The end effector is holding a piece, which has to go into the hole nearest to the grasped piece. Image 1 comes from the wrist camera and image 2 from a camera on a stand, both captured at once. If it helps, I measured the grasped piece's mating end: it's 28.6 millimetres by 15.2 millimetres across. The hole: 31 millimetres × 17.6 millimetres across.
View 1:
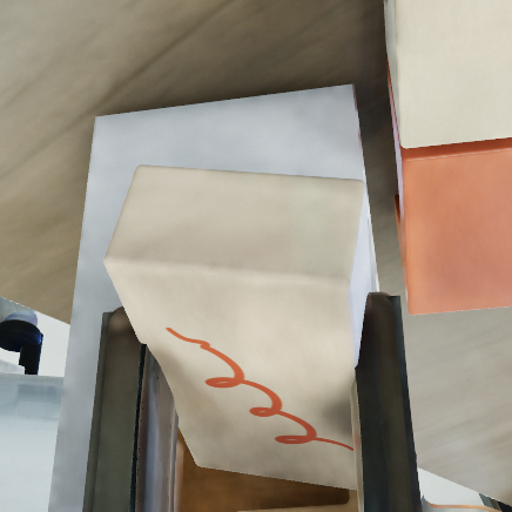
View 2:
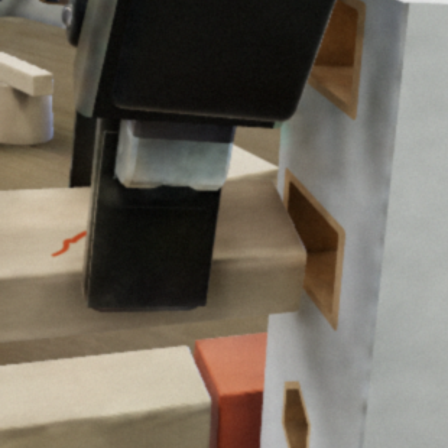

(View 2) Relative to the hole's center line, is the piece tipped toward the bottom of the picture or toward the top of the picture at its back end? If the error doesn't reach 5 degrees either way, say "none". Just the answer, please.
none

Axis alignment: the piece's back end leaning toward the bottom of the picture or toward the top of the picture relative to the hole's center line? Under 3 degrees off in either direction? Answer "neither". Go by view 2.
neither

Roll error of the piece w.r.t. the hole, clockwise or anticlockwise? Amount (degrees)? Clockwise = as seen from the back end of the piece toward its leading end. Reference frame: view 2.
12 degrees clockwise

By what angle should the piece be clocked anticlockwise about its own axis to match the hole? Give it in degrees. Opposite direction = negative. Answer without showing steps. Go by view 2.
12

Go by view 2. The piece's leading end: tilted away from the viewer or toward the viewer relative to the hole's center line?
toward

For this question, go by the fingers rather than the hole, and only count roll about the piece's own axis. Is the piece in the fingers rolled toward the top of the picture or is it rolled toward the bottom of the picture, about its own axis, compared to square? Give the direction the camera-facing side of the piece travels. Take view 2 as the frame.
down

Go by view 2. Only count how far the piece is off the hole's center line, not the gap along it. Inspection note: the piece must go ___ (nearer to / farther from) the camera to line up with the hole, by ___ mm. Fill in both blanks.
Nearer to, 6.7 mm

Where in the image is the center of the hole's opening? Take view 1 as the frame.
(252, 457)

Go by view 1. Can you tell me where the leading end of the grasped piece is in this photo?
(287, 435)

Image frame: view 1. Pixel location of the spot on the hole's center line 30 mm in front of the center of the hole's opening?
(218, 377)

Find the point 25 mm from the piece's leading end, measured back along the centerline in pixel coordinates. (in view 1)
(270, 363)

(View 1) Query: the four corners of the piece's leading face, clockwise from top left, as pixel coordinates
(215, 383), (379, 404), (369, 493), (194, 467)

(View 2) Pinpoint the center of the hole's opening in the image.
(309, 244)

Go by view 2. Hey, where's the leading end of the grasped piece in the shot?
(286, 242)

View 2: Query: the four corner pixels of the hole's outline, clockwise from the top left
(289, 179), (338, 233), (331, 316), (284, 254)

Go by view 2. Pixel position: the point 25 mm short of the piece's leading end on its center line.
(164, 252)

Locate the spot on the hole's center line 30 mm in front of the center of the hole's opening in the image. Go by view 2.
(160, 255)

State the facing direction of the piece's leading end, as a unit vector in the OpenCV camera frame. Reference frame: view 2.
[0.90, -0.05, 0.43]

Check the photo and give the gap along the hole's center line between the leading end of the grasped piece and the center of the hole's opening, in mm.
2.9

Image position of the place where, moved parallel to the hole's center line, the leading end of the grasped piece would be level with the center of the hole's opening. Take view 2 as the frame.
(299, 241)

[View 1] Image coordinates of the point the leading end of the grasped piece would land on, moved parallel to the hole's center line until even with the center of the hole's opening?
(290, 442)
